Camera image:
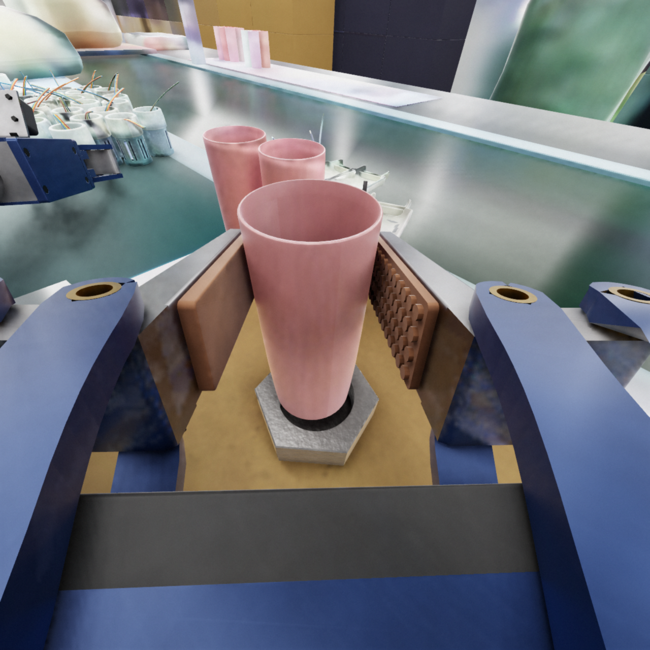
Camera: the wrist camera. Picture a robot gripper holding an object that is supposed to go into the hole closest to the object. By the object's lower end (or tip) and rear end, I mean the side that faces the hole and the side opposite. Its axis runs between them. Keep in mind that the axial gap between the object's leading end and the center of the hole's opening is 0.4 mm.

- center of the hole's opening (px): [316, 393]
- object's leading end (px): [312, 386]
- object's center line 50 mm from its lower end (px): [311, 316]
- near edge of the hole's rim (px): [316, 431]
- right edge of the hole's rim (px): [354, 393]
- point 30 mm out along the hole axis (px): [317, 358]
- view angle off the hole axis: 28 deg
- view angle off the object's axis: 31 deg
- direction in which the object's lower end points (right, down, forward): [-0.03, 0.68, 0.73]
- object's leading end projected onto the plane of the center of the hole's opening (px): [312, 387]
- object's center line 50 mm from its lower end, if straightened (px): [313, 318]
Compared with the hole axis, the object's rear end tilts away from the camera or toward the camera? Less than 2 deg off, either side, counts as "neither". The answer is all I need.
neither
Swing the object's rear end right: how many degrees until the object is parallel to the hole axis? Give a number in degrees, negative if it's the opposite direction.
1
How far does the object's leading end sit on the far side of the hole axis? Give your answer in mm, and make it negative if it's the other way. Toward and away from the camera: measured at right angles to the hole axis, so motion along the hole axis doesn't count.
3.5
